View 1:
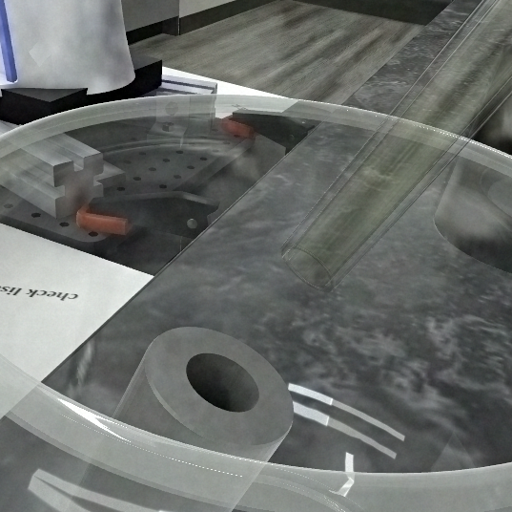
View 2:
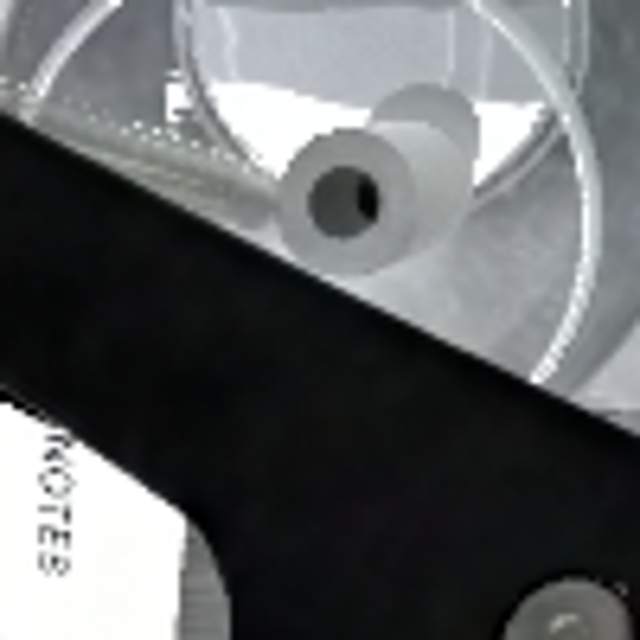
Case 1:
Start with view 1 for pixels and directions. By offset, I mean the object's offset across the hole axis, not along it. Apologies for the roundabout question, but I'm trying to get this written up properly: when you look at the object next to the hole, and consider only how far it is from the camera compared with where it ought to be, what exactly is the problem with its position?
It's too far from the camera
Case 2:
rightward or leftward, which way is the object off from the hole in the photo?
rightward
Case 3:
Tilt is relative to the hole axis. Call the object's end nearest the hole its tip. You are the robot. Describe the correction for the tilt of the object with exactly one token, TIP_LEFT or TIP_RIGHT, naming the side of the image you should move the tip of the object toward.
TIP_RIGHT
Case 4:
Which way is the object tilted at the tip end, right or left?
Left
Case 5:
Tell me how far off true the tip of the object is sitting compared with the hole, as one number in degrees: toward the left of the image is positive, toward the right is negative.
8°
